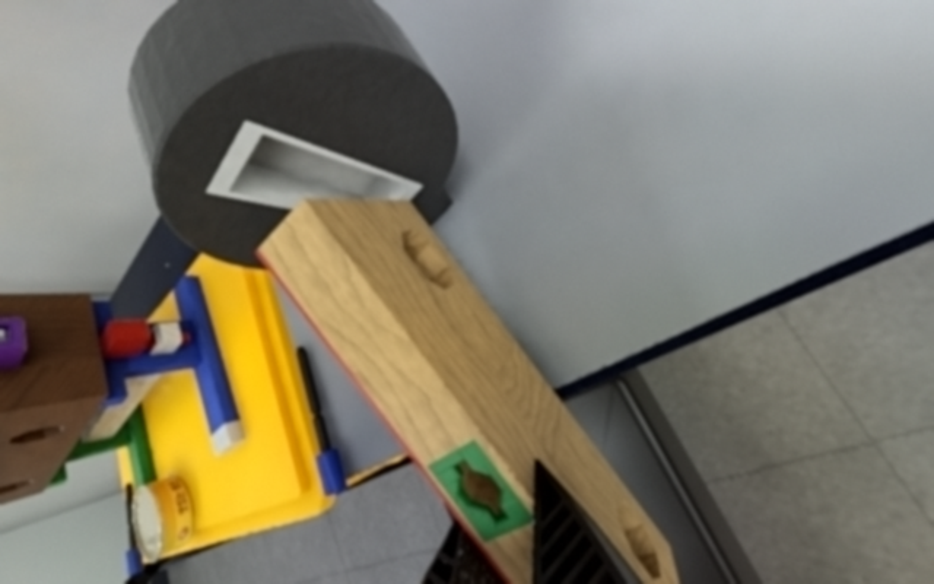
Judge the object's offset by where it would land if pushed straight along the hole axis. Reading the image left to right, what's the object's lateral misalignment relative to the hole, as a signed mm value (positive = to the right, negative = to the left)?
-1.3 mm

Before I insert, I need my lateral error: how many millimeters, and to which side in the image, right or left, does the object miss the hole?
1.3 mm, left

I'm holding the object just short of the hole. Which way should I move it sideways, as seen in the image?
Right.

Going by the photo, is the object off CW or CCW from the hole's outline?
It's off 6° CW.

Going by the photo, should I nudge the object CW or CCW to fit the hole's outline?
Nudge it 6° CCW.

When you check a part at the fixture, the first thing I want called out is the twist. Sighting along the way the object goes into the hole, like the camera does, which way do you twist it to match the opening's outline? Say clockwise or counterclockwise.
counterclockwise

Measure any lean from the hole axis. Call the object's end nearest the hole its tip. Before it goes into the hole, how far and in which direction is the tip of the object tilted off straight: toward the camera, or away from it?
16° toward the camera

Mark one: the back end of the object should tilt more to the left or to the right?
left

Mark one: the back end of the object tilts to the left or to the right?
right

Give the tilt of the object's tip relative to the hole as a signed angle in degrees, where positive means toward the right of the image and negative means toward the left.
-11°

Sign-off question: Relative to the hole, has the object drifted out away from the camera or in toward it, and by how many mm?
In toward the camera, 3.4 mm

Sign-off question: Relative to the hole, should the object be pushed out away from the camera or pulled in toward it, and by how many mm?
Out away from the camera, 3.4 mm
